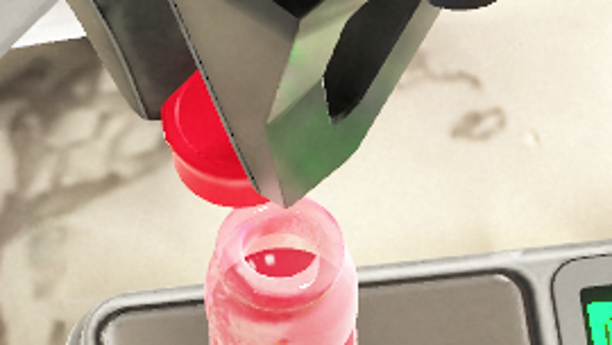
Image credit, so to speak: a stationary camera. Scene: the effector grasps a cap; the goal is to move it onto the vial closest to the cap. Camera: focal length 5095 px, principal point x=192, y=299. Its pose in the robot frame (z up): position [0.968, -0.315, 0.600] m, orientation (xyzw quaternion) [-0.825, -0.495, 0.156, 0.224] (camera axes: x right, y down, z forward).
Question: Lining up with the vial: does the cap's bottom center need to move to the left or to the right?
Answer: Right
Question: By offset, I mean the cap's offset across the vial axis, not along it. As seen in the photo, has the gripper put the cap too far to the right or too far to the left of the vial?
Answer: It has put it too far to the left.
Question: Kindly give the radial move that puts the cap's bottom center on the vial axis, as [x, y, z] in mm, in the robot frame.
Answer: [7.9, 1.0, 0.0]
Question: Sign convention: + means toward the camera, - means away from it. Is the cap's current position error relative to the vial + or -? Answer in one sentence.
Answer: The error is -.
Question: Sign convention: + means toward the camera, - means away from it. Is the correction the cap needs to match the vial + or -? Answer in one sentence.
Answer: The correction is +.
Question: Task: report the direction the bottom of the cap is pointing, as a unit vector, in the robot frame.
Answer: [0.00, -0.01, -1.00]
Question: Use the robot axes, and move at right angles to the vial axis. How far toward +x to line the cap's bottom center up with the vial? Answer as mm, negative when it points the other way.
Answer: 8
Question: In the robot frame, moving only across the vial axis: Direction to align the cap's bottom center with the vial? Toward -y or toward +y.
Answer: +y
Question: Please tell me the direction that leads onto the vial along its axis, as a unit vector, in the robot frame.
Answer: [0.00, 0.00, -1.00]
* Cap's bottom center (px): x=239, y=153
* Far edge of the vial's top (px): x=276, y=188
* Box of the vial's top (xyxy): [215, 188, 344, 297]
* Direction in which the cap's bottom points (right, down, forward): [0.03, 0.52, 0.85]
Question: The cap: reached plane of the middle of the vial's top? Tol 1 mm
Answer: No
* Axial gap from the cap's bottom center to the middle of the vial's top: 10 mm
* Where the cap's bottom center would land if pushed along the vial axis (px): x=241, y=197
